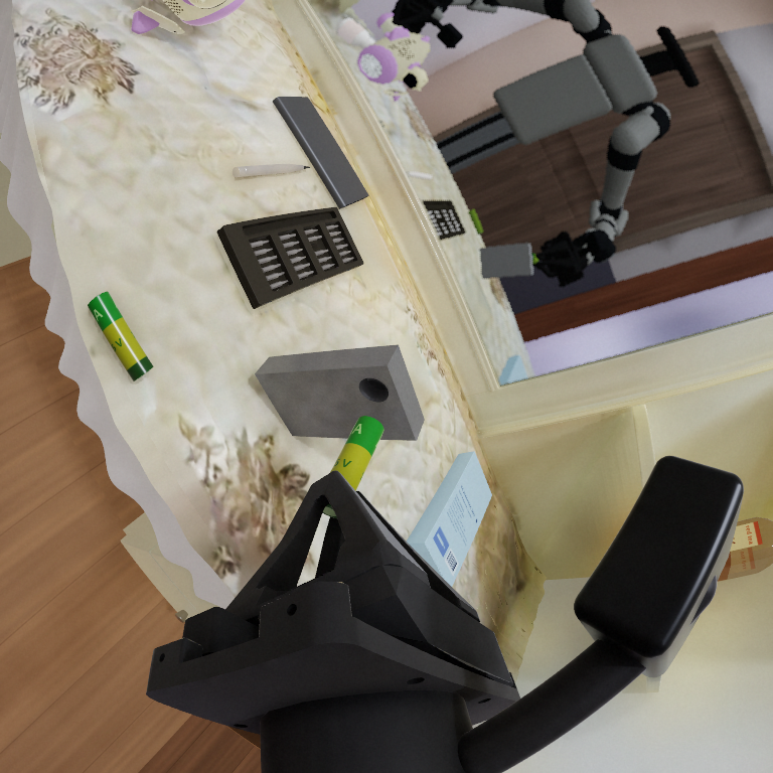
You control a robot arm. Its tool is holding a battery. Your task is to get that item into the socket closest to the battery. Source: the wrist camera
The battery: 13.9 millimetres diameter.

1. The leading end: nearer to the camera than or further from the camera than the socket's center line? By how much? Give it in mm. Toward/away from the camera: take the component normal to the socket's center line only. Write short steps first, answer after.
Leading end at (371, 423), socket at (373, 390)
Gap along the axis ≈ 22.6 mm
Pushed straight in, it lands at (386, 393)
Its miss has a component of 3.3 px nearer to the camera
Scale that way ≈ 1.29 px/mm
Offset = 3.3 / 1.29 = 2.6 mm
Answer: 2.6 mm nearer
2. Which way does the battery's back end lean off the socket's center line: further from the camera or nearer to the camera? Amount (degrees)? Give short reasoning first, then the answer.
Leading end at (371, 423)
50 mm back along its center line: (328, 510)
If it were straight, that would be at (330, 506)
The difference has a component of 3.9 px further from the camera
At about 0.98 px/mm, that's 3.9 / 0.98 = 4.0 mm
Its back end leans asin(4.0 / 50) = 5° that way, so its leading end points nearer to the camera
Answer: 5 degrees further
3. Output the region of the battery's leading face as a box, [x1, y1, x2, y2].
[358, 413, 385, 432]
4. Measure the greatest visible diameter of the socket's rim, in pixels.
32
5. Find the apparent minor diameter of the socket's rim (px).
21
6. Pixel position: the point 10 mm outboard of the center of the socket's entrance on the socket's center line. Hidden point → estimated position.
(366, 402)
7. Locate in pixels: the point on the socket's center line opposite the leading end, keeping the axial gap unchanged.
(357, 419)
